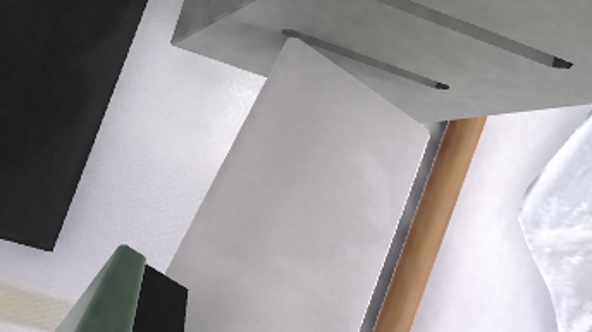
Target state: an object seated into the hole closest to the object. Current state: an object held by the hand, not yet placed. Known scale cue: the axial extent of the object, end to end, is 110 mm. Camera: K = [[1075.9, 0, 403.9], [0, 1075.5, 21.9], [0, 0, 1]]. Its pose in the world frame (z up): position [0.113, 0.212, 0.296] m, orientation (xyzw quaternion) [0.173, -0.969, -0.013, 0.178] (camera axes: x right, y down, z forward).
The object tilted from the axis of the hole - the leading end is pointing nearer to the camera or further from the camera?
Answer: Further
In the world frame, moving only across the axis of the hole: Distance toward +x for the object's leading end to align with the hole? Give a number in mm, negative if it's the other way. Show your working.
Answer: Move to the right ≈ -0.3 mm, along [-0.94, -0.08, 0.33]
Move further from the camera ≈ -2.7 mm, along [-0.34, 0.22, -0.92]
x: -0.3 × -0.94 + -2.7 × -0.34 = 1.2 mm
Answer: 1.2
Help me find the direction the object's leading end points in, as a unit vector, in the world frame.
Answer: [-0.26, -0.77, -0.59]
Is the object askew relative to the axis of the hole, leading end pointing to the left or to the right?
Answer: Right
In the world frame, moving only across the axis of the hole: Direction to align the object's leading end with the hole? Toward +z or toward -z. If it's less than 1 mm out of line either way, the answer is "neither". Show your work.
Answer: Move to the right ≈ -0.3 mm, along [-0.94, -0.08, 0.33]
Move further from the camera ≈ -2.7 mm, along [-0.34, 0.22, -0.92]
z: -0.3 × 0.33 + -2.7 × -0.92 = 2.4 mm
Answer: +z
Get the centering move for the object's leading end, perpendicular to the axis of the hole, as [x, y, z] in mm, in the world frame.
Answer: [1.2, -0.6, 2.4]
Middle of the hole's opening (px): [366, 60]
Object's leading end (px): [360, 87]
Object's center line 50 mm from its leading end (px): [267, 300]
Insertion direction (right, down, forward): [0.25, -0.93, 0.25]
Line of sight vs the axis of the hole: 78 degrees
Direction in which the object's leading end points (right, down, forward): [0.29, -0.68, 0.67]
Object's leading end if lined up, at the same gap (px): [360, 85]
